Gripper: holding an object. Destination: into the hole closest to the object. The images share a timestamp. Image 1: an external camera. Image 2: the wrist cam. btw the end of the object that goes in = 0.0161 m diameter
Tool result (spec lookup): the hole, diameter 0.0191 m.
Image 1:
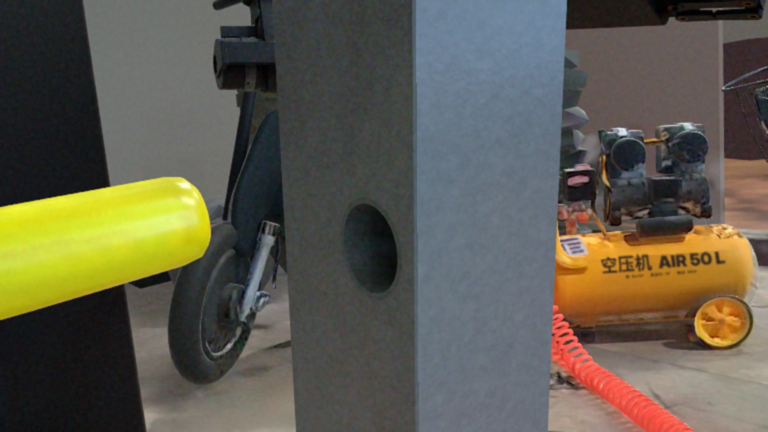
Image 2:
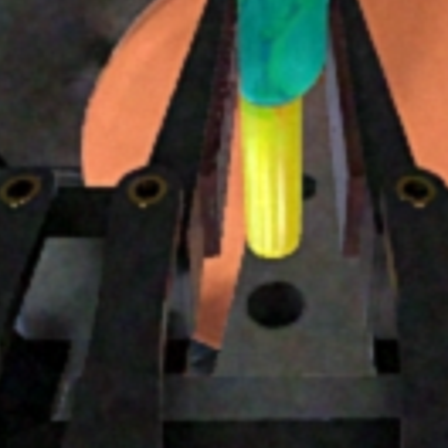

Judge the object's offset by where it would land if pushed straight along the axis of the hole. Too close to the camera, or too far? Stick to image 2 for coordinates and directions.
Too close.

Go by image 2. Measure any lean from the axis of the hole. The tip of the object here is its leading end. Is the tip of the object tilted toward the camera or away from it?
toward

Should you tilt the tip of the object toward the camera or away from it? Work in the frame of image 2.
away

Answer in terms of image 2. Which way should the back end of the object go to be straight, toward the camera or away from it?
Toward the camera, by 4°.
